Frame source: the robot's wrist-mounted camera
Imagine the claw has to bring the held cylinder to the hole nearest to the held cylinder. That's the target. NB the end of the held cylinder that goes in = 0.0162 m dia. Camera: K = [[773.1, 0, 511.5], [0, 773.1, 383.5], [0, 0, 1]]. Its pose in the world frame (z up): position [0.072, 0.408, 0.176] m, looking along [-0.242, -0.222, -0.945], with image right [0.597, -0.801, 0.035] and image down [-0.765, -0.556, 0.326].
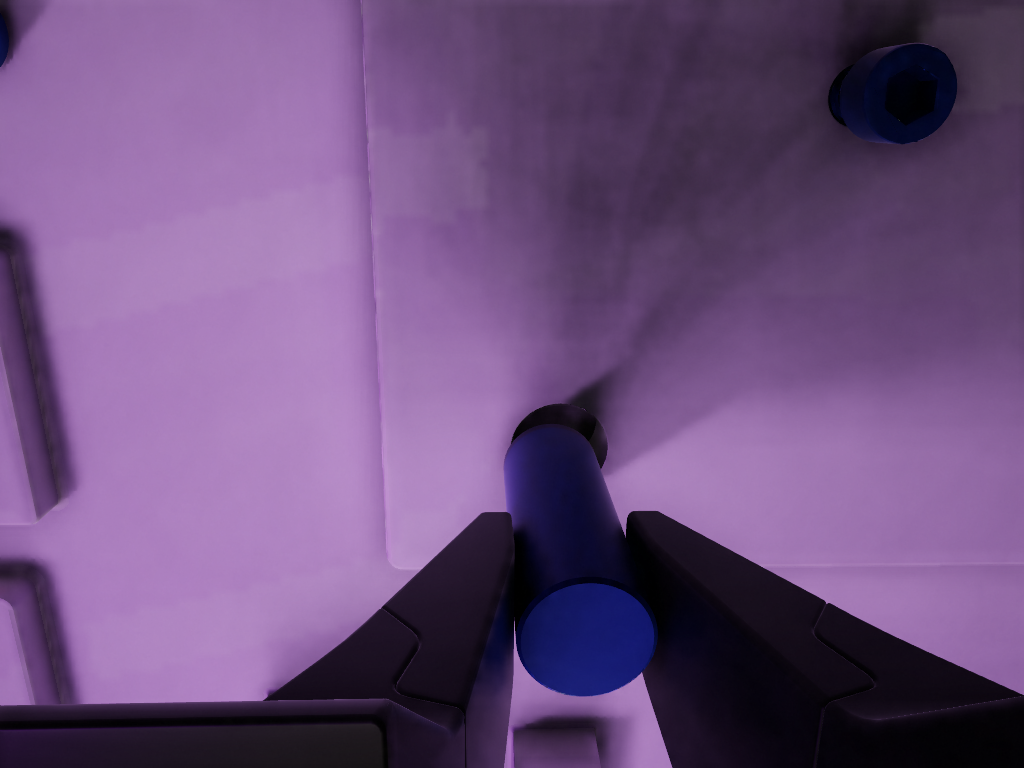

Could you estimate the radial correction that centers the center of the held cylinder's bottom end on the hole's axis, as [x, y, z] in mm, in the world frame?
[2.8, -0.1, 0.0]
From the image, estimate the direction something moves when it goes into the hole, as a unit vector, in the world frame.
[0.00, 0.00, -1.00]
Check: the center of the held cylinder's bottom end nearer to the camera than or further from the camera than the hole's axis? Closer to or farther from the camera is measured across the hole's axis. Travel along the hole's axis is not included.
Further
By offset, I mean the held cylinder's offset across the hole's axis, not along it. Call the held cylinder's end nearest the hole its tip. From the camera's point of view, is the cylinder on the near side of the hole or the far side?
The far side.
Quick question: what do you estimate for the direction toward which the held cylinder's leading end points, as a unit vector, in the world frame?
[-0.01, -0.02, -1.00]
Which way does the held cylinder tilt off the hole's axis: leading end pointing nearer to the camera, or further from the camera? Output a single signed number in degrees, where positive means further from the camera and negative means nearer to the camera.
+1
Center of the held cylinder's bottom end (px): (549, 466)
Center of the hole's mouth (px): (559, 449)
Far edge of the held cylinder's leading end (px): (558, 507)
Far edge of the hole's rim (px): (568, 491)
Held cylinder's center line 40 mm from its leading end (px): (574, 597)
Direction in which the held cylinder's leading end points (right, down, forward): [-0.03, -0.31, 0.95]
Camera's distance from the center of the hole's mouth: 13.6 cm
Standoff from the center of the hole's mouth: 2.2 mm
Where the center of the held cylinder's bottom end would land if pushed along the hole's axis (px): (548, 460)
